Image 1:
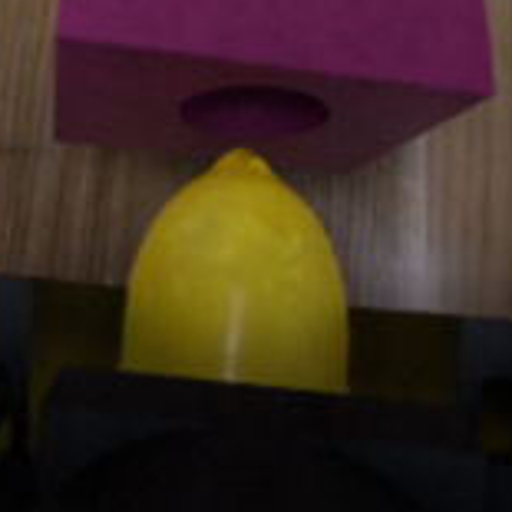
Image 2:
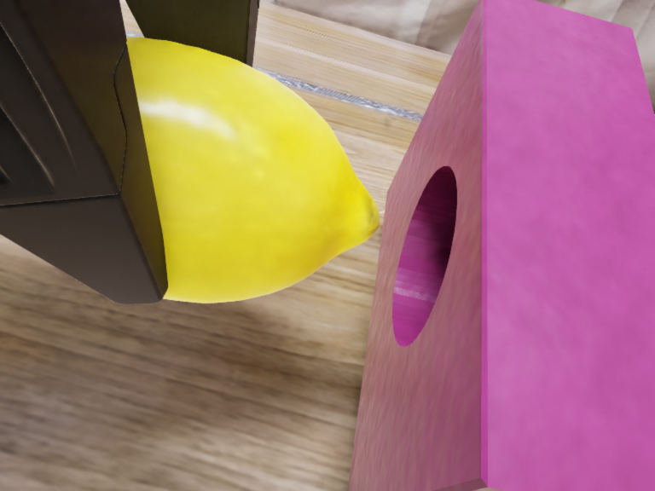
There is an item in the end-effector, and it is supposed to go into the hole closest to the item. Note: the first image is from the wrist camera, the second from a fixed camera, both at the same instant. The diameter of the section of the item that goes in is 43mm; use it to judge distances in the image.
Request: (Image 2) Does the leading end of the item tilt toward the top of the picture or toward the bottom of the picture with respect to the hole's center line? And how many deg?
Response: 0°
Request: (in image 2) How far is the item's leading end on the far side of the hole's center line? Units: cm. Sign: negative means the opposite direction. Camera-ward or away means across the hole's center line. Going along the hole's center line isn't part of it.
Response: -0.03
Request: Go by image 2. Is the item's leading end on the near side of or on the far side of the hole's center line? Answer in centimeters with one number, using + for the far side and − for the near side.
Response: -0.03
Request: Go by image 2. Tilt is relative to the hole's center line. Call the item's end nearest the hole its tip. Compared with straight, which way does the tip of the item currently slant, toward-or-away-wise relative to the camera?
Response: Toward the camera
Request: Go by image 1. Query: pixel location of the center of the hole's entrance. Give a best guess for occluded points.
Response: (253, 115)
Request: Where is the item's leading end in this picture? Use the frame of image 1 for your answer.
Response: (242, 148)
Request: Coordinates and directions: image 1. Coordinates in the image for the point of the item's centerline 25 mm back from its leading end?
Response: (238, 235)
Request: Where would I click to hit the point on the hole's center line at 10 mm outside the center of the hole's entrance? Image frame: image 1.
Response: (252, 147)
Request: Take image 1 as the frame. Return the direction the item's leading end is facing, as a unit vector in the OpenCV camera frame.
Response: [0.08, -0.95, 0.31]
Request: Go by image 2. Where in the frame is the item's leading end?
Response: (379, 223)
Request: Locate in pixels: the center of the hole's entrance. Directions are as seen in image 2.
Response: (420, 255)
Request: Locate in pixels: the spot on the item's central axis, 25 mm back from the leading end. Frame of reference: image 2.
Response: (277, 199)
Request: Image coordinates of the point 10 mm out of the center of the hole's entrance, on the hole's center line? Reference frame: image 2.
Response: (380, 245)
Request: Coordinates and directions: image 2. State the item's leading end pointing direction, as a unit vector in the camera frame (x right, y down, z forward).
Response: [0.97, 0.23, 0.03]
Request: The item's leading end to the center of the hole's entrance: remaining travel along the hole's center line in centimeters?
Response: 1.16 cm
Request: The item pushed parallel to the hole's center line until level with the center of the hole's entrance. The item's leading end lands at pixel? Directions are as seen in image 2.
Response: (426, 235)
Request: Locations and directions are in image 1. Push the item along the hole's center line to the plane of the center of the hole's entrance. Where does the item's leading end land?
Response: (243, 110)
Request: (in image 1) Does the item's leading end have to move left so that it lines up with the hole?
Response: No
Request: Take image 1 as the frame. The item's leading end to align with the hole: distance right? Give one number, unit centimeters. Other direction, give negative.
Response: 0.29
